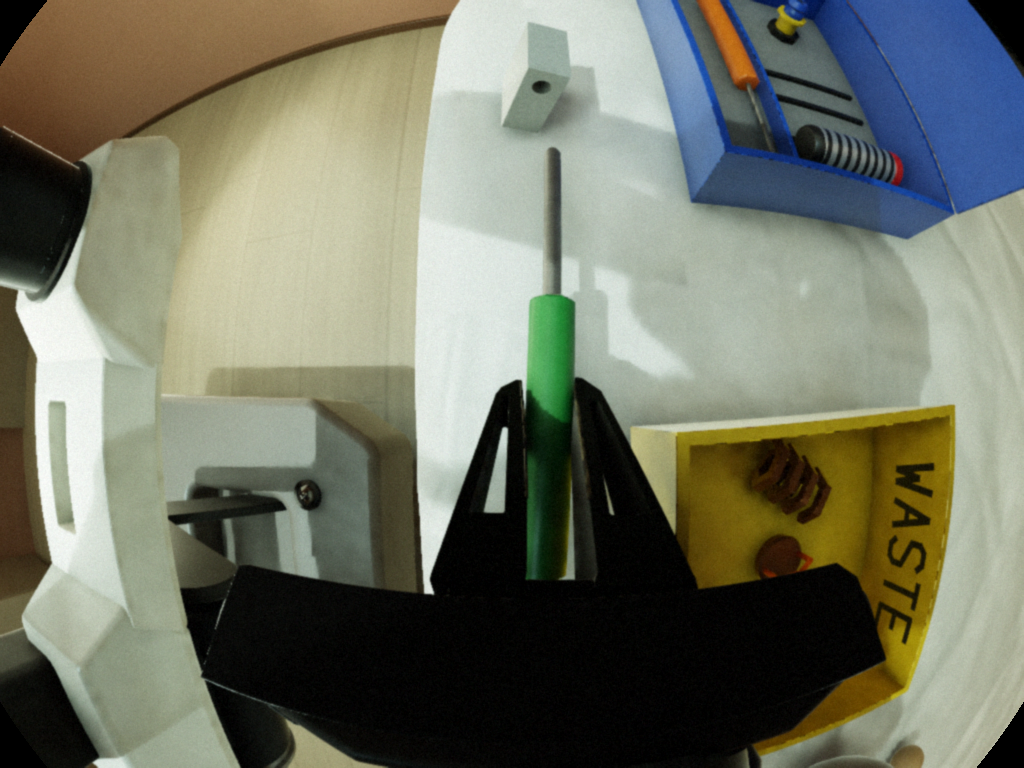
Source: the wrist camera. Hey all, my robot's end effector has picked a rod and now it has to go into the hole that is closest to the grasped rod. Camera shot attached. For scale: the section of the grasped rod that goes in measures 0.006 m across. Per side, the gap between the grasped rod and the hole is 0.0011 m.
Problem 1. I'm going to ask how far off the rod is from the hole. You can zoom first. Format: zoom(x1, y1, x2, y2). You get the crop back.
zoom(450, 50, 650, 250)
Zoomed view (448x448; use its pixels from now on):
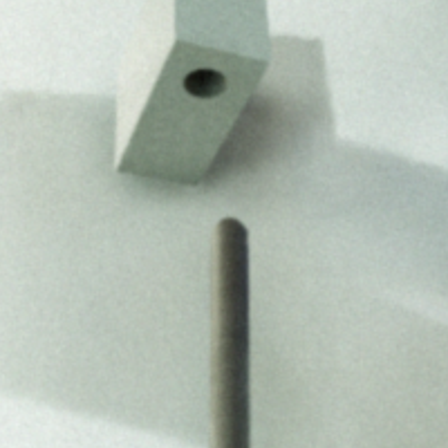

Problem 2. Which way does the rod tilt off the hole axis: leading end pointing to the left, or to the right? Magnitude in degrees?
Right, 1°

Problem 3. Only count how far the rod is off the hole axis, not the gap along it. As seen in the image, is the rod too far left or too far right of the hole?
Too far right

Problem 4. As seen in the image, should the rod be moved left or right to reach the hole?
Left

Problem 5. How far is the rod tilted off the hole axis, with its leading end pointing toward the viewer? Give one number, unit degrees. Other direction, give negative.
-3

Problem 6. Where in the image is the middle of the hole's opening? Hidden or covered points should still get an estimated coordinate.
(205, 83)

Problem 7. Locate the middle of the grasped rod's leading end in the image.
(229, 223)

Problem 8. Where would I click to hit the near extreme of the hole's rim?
(204, 68)

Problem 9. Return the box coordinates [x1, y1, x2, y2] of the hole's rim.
[183, 69, 227, 98]

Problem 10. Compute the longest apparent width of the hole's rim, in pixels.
45 px

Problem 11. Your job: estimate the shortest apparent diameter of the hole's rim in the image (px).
29 px

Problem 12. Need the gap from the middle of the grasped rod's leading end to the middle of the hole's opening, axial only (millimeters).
34 mm

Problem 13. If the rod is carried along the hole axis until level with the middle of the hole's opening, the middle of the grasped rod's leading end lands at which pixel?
(223, 83)

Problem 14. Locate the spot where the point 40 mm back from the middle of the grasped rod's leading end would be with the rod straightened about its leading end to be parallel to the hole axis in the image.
(235, 438)
